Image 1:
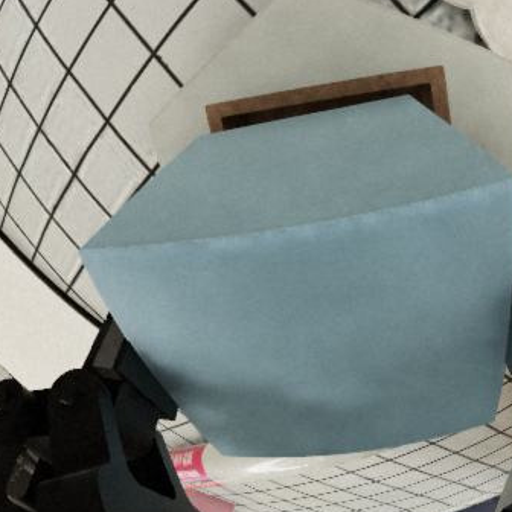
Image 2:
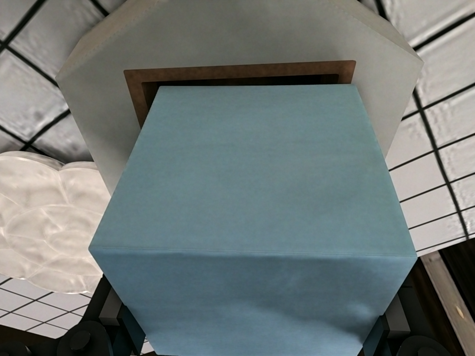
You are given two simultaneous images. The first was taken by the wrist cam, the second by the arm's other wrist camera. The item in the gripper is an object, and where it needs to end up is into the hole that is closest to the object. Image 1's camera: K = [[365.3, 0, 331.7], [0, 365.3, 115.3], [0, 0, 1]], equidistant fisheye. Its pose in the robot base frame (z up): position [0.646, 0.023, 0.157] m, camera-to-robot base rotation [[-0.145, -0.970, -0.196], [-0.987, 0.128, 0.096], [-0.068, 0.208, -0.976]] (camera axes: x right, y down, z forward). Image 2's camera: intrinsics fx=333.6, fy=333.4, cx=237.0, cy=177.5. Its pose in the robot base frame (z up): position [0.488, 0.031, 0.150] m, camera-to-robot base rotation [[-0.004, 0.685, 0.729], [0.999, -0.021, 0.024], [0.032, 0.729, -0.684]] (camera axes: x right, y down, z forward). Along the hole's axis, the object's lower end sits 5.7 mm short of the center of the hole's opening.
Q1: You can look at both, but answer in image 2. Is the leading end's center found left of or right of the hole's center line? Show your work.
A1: Leading end at (255, 157), hole at (241, 150)
Gap along the axis ≈ 5.7 mm
Pushed straight in, it lands at (255, 148)
Its miss has a component of 13.4 px right
Scale that way ≈ 2.21 px/mm
Offset = 13.4 / 2.21 = 6.1 mm
Answer: Right
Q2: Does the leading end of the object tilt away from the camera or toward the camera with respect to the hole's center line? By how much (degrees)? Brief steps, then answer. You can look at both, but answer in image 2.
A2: Leading end at (255, 157)
50 mm back along its center line: (251, 255)
If it were straight, that would be at (266, 258)
The difference has a component of 3.0 px toward the camera
At about 1.51 px/mm, that's 3.0 / 1.51 = 2.0 mm
Its back end leans asin(2.0 / 50) = 2° that way, so its leading end points away from the camera
Answer: Away, 2 deg
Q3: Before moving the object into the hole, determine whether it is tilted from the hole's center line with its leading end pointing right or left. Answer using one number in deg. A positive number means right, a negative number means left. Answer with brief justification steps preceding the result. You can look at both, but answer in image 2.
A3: Leading end at (255, 157)
50 mm back along its center line: (251, 255)
If it were straight, that would be at (266, 258)
The difference has a component of 14.2 px left
At about 2.98 px/mm, that's 14.2 / 2.98 = 4.8 mm
Its back end leans asin(4.8 / 50) = 6° that way, so its leading end points right
Answer: 6
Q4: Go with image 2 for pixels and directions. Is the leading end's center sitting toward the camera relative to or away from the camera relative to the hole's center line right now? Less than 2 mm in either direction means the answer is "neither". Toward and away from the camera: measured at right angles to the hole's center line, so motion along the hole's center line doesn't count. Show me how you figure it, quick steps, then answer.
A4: Image 2: leading end at (255, 157), hole at (241, 150)
Image 1: leading end at (323, 211), hole at (340, 199)
Let g be the gap along the axis, d the offset away from image 2's camera, and s the offset to the right in image 2
s ≈ 6.1 mm
In image 2 it looks 3.1 mm out along the axis: 0.67 g + 0.74 d - 0.02 s = 3.1
In image 1 it looks 4.9 mm out along the axis: 0.43 g - 0.86 d + 0.29 s = 4.9
Solving: g = 5.7 mm, d = -0.8 mm
Answer: neither
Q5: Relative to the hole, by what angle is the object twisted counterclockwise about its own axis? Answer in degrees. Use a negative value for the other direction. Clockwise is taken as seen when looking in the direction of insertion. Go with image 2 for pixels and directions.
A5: 1
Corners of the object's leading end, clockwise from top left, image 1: (197, 135), (410, 93), (430, 269), (254, 299)
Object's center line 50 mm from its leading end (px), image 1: (325, 310)
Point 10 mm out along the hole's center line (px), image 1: (338, 212)
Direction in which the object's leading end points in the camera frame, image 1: [-0.03, -0.22, 0.97]
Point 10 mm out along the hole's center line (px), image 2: (242, 166)
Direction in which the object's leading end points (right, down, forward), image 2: [0.07, -0.71, 0.71]
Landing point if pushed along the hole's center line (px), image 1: (324, 204)
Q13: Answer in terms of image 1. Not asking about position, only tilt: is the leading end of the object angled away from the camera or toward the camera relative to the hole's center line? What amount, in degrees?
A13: 0 deg
